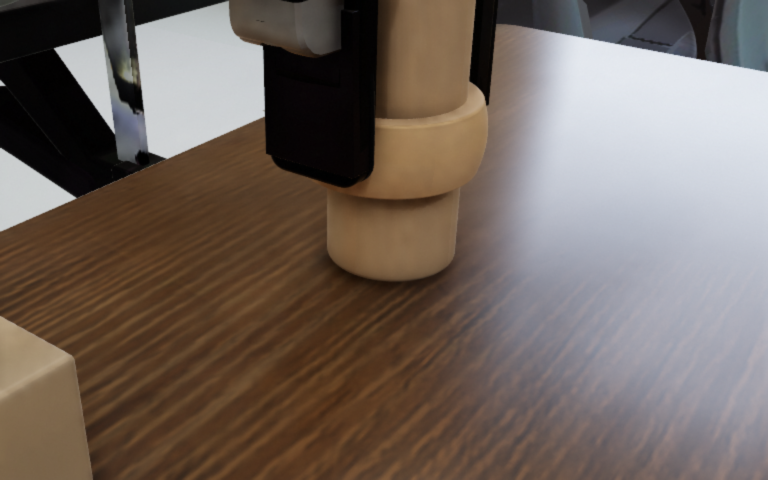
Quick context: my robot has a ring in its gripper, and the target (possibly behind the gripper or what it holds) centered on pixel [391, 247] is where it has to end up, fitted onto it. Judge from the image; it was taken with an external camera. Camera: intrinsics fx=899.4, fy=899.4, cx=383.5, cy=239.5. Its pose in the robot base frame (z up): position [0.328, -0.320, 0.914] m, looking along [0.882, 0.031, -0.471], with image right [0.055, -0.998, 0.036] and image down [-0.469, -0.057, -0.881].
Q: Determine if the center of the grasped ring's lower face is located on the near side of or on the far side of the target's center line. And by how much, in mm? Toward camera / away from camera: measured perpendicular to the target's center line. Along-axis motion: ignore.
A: 0 mm

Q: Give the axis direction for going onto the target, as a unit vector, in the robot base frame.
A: [0.00, 0.00, -1.00]

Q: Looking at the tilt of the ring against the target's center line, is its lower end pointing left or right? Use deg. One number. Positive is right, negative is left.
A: -0.5

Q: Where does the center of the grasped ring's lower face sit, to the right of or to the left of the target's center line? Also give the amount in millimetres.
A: Left, 2 mm

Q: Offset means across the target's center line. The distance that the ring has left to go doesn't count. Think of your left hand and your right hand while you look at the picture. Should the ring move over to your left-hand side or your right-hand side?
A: It should move over to the right-hand side.

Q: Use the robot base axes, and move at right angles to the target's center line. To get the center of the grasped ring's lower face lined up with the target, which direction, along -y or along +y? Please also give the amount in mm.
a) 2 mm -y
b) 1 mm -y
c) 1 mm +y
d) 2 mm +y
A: a

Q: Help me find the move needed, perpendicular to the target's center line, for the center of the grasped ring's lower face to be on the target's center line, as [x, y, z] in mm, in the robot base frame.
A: [0.0, -1.9, 0.0]

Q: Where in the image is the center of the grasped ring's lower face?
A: (386, 160)

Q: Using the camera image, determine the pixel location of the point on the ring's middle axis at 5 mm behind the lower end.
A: (387, 139)

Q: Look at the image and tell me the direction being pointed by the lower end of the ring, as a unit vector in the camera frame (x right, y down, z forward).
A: [-0.04, 0.88, 0.48]

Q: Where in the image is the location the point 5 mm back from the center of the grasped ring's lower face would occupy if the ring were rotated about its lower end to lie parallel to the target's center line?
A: (387, 139)
